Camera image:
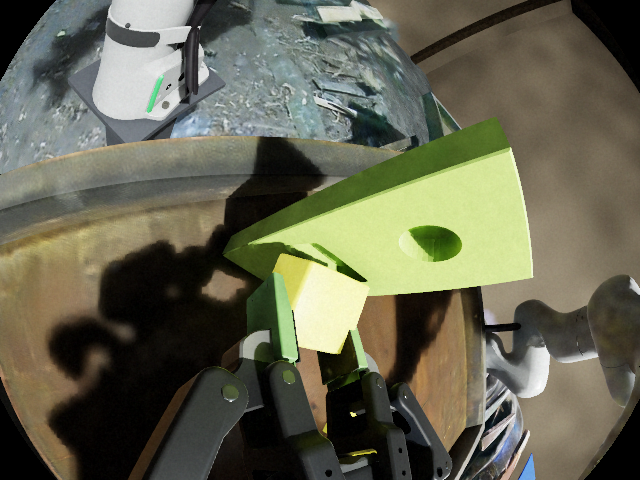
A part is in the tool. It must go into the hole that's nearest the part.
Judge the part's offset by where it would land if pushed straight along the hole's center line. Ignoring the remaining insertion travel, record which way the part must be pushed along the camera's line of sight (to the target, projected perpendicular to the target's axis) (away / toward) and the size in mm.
Away, 6.6 mm
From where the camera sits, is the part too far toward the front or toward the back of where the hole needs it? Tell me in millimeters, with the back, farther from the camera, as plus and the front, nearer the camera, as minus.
-6.6 mm
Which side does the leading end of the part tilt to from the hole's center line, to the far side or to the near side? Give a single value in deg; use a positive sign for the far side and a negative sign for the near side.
-17
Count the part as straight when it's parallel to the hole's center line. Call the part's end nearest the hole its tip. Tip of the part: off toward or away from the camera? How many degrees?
Toward, 17°
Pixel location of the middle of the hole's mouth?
(326, 264)
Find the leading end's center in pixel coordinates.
(326, 269)
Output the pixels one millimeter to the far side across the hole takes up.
0.9
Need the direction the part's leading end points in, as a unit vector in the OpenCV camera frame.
[0.33, -0.92, 0.21]
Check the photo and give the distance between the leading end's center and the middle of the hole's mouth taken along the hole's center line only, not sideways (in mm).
5.2
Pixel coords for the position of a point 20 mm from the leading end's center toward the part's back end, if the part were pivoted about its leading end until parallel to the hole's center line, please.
(312, 312)
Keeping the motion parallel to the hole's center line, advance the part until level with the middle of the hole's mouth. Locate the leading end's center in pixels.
(329, 259)
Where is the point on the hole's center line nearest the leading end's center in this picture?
(322, 274)
